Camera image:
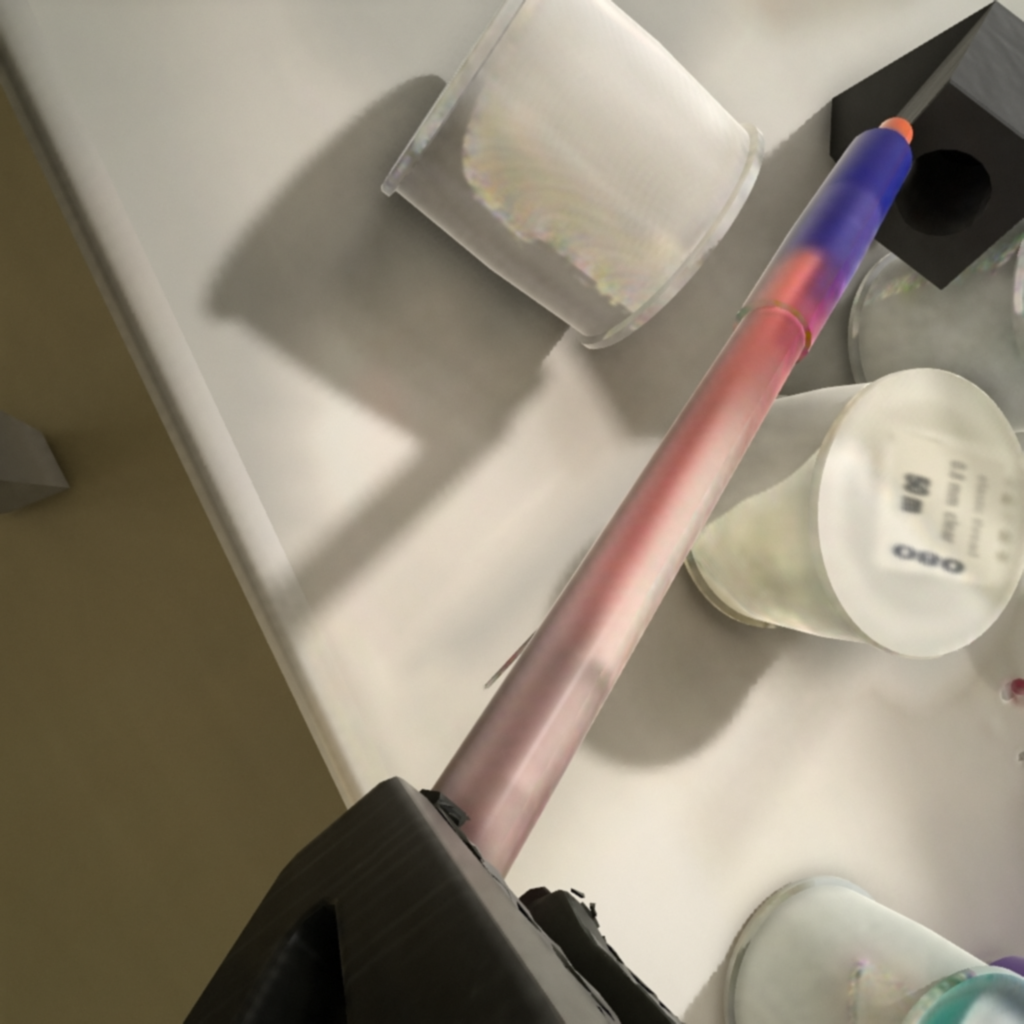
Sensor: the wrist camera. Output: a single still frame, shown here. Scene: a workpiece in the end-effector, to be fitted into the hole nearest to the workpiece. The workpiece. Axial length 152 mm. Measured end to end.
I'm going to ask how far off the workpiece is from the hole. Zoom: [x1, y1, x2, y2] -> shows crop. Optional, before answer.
[624, 0, 1024, 400]
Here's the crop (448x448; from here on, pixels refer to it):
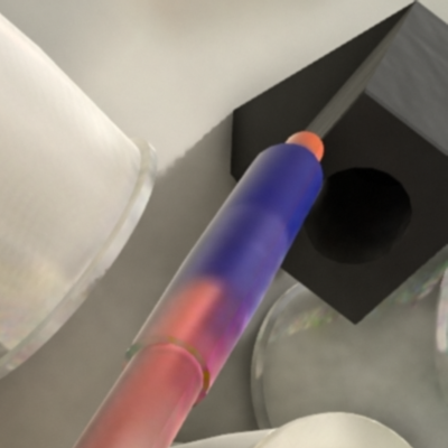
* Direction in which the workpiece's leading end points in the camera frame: [0.49, -0.65, 0.58]
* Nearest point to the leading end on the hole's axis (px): [342, 244]

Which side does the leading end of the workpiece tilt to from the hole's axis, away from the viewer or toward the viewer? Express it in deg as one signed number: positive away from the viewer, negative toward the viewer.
+1

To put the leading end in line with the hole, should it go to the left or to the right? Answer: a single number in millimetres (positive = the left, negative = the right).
-11.5

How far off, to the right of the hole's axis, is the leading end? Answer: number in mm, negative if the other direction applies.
-11.5
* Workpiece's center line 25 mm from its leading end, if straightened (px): [258, 223]
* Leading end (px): [305, 147]
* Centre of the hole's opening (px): [355, 217]

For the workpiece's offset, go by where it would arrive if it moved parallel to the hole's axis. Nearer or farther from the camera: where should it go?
farther

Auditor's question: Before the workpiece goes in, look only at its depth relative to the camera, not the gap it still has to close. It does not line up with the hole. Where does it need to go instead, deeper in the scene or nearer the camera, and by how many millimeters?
Deeper in the scene, 11.1 mm
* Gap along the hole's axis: 9.2 mm
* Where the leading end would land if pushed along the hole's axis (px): [320, 122]
